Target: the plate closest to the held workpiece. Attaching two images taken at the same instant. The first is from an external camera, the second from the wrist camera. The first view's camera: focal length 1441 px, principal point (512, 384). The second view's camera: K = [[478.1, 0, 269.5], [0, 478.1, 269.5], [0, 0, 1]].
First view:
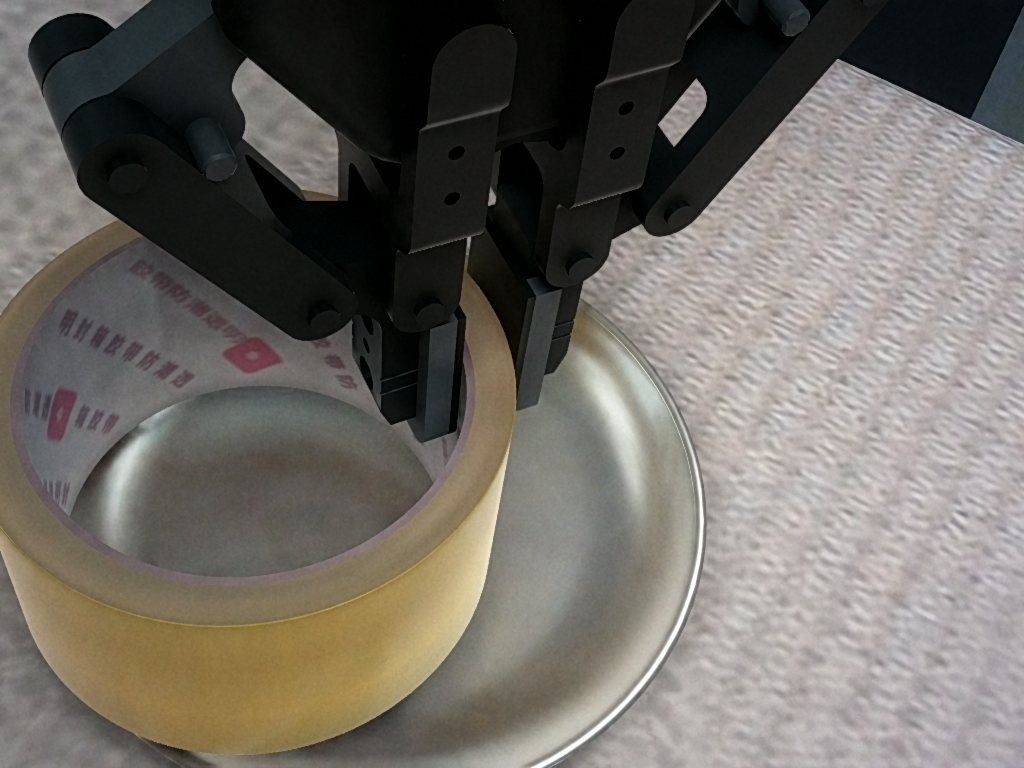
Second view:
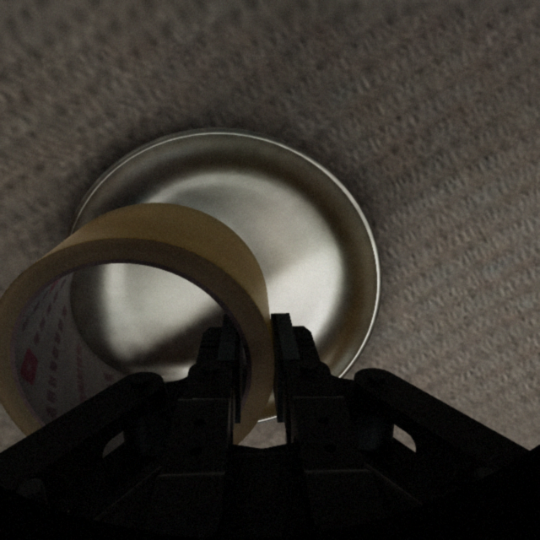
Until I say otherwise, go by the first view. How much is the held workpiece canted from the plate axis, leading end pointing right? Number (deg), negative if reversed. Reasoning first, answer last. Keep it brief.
Leading end at (259, 535)
50 mm back along its center line: (248, 389)
If it were straight, that would be at (242, 391)
The difference has a component of 5.7 px right
At about 5.89 px/mm, that's 5.7 / 5.89 = 1.0 mm
Its back end leans asin(1.0 / 50) = 1° that way, so its leading end points left
Answer: -1

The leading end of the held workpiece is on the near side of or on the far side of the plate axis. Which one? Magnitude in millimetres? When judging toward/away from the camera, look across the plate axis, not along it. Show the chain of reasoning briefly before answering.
The first view: leading end at (259, 535), plate at (377, 484)
The second view: leading end at (159, 306), plate at (223, 294)
Let g be the gap along the axis, d the offset away from the first view's camera, and s the offset to the right in the first view
s ≈ -24.4 mm
In the first view it looks -10.3 mm out along the axis: 0.52 g + 0.85 d + 0.07 s = -10.3
In the second view it looks 9.4 mm out along the axis: 0.39 g - 0.91 d + 0.12 s = 9.4
Solving: g = 3.3 mm, d = -12.1 mm
Answer: Near side, 12.1 mm

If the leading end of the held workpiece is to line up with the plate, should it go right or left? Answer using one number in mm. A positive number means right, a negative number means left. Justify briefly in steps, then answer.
Leading end at (259, 535), plate at (377, 484)
Gap along the axis ≈ 3.2 mm
Pushed straight in, it lands at (260, 543)
Its miss has a component of 119.7 px left
Scale that way ≈ 4.91 px/mm
Offset = 119.7 / 4.91 = 24.4 mm
Answer: +24.4
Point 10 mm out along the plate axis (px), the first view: (377, 458)
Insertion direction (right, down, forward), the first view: [-0.08, 0.58, 0.81]
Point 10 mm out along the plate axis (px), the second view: (221, 303)
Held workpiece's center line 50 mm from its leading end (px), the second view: (134, 366)
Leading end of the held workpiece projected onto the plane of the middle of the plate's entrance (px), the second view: (161, 303)
